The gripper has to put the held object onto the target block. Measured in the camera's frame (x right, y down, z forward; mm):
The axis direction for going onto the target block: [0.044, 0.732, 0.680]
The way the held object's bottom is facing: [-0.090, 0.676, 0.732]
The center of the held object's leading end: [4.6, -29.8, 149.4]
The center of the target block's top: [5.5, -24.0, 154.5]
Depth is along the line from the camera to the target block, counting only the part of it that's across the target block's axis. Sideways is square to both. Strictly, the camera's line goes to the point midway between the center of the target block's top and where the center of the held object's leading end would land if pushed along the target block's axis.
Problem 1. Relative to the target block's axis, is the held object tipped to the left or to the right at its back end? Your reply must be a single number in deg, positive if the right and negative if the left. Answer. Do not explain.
8

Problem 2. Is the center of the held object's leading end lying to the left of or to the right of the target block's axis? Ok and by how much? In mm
Left, 1 mm

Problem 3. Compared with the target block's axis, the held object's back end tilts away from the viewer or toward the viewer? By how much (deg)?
Toward, 4 deg

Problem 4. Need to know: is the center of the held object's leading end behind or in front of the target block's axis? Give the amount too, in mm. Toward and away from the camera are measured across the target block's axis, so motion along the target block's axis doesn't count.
0 mm
